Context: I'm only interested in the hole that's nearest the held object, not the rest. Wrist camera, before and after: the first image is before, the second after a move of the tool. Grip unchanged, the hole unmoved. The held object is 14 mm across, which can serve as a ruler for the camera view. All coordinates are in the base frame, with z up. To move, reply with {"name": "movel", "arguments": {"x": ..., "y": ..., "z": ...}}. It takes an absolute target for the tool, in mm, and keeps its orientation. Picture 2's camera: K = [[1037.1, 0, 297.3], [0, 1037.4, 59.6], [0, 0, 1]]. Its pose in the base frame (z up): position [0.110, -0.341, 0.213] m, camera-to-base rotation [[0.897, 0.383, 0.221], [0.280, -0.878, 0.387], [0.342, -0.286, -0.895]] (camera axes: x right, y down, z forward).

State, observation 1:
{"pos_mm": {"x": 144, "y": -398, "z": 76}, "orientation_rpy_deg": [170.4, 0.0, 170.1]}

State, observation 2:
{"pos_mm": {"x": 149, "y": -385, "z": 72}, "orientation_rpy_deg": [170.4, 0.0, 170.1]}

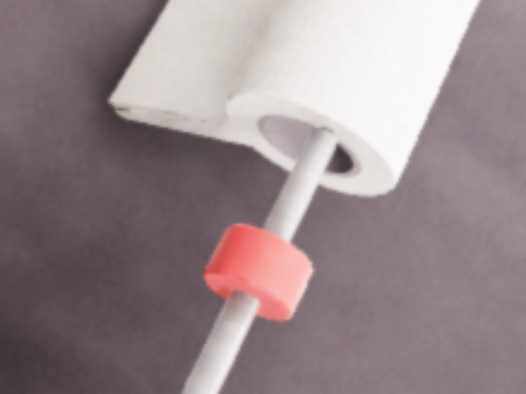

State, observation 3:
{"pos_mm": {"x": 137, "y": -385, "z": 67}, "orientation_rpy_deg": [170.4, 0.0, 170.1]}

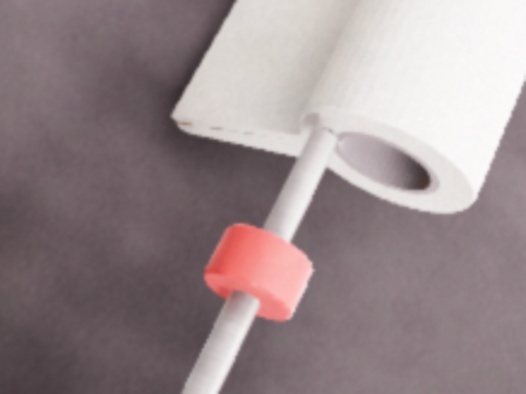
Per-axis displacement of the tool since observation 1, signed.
{"x": -7, "y": 13, "z": -9}
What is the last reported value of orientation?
[170.4, 0.0, 170.1]
